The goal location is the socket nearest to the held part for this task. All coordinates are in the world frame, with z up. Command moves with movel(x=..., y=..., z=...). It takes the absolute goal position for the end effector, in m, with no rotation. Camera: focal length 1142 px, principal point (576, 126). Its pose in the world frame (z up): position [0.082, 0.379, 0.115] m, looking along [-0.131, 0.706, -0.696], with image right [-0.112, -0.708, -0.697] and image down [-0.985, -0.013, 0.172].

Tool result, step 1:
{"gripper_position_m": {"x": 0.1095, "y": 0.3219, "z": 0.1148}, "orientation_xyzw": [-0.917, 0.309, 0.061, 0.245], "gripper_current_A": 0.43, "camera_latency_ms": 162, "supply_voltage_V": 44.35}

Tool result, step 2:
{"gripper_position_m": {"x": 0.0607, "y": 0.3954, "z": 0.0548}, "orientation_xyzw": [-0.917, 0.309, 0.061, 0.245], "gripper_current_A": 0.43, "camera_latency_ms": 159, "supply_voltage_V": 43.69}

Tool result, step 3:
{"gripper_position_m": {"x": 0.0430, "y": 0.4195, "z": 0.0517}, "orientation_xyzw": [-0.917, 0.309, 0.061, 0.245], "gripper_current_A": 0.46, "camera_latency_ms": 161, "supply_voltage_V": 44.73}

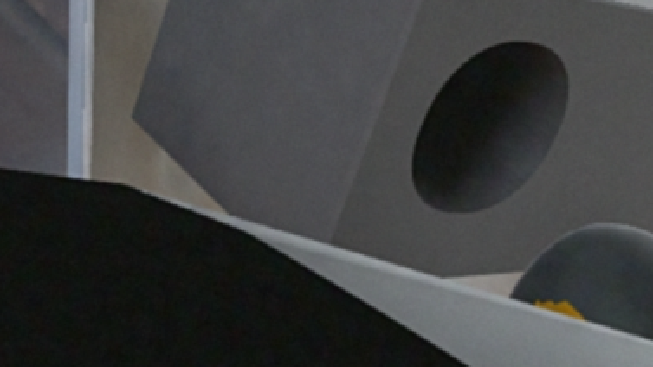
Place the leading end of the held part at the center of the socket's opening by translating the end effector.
movel(x=0.0517, y=0.4387, z=0.0389)
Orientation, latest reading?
[-0.917, 0.309, 0.061, 0.245]
